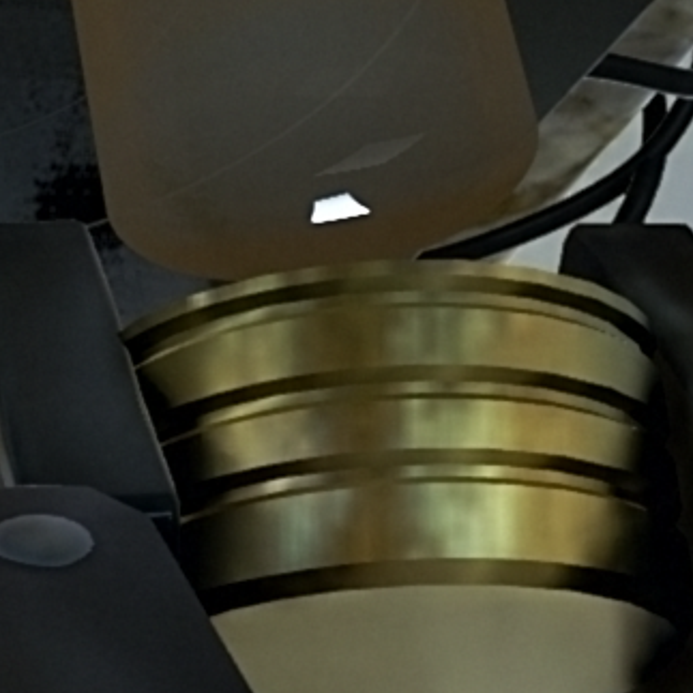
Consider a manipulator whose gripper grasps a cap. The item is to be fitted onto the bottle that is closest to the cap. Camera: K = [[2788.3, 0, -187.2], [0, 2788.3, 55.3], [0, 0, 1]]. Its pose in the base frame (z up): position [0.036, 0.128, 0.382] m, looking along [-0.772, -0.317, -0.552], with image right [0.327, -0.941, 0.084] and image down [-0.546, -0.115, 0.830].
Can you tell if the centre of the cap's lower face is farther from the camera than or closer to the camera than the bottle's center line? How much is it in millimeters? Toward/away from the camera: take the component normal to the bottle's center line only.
0 mm
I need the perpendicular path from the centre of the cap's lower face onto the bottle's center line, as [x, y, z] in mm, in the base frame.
[0.3, 0.3, 0.0]
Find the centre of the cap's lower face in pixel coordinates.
(364,369)
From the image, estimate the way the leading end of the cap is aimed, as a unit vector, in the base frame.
[0.12, -0.04, -0.99]
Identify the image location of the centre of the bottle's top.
(320,175)
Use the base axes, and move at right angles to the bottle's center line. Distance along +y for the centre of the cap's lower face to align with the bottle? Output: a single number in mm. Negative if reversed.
0
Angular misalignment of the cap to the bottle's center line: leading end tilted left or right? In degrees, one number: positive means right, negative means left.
6
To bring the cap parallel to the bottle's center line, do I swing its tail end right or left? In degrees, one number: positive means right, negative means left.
6
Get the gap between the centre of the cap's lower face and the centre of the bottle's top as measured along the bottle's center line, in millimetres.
12 mm
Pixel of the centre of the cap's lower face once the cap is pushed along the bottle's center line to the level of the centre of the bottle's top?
(323,178)
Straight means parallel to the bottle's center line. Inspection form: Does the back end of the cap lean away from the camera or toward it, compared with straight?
The back end leans 5° away from the camera.
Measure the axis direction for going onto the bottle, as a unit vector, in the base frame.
[0.00, 0.00, -1.00]
